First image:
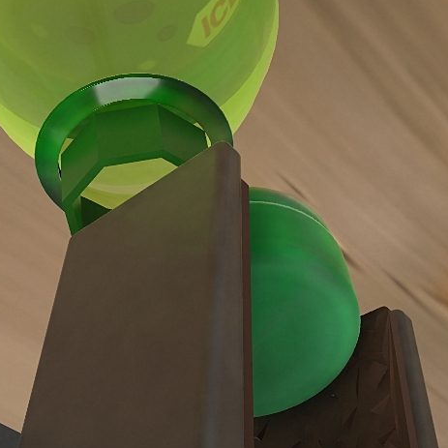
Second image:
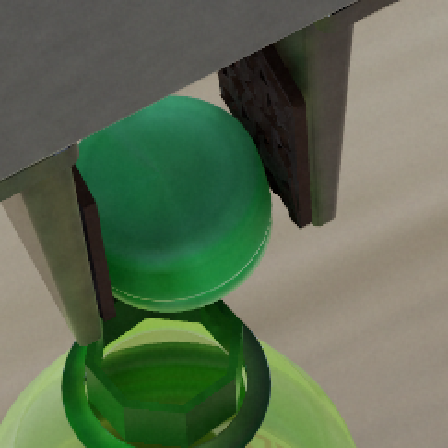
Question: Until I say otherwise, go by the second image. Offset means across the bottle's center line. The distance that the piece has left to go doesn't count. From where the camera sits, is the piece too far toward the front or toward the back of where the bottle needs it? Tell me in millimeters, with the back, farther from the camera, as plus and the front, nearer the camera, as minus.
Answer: +12 mm

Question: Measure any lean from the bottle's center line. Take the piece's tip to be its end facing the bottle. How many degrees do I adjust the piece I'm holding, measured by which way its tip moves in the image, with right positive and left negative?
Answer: -7.0°

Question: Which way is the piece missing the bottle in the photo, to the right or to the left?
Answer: It's missing it to the right.
